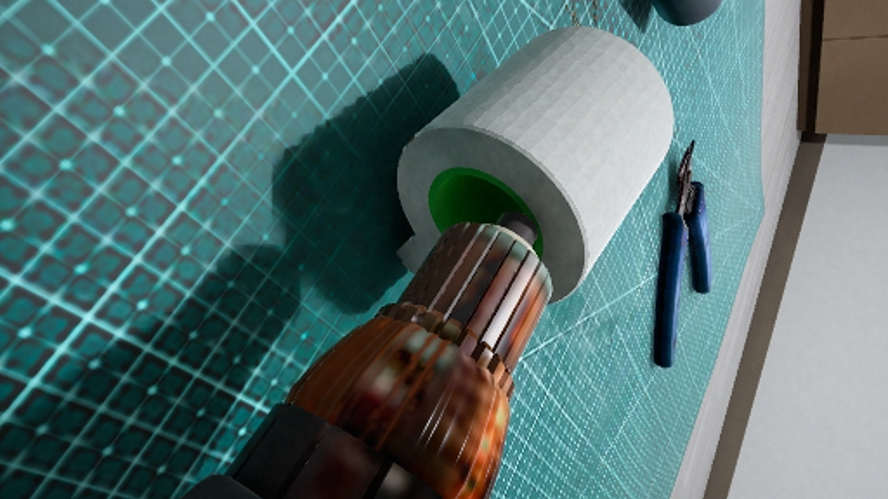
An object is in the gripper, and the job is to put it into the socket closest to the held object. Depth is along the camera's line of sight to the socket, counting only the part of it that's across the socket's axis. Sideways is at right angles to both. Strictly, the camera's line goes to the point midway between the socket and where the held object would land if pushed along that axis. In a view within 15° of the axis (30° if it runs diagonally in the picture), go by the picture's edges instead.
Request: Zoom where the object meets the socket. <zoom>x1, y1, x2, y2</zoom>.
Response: <zoom>290, 29, 760, 499</zoom>
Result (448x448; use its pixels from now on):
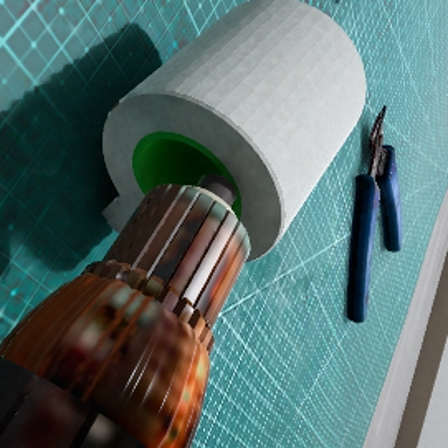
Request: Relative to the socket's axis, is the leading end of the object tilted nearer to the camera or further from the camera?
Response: Nearer
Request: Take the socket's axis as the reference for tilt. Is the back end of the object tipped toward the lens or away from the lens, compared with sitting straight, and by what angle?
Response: Away from the lens, 4.9°
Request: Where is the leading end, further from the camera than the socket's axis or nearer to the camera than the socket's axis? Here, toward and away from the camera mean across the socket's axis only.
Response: Nearer
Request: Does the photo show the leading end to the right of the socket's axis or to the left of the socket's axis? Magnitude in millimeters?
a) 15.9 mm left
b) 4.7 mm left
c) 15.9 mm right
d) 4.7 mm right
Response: d
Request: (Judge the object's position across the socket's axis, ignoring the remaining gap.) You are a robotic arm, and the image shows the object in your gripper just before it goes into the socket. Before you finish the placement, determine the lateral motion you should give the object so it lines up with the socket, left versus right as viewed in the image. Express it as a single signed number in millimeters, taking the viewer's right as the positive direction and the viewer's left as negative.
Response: -4.7 mm
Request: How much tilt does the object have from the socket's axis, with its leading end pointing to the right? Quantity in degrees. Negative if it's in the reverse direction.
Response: -7.6
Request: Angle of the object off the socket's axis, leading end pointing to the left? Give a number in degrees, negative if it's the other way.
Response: 7.6
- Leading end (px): (219, 185)
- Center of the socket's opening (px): (184, 186)
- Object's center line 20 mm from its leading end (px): (164, 278)
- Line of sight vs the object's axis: 54.8°
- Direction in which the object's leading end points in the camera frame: [0.49, -0.73, 0.48]
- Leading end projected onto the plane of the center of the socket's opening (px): (222, 181)
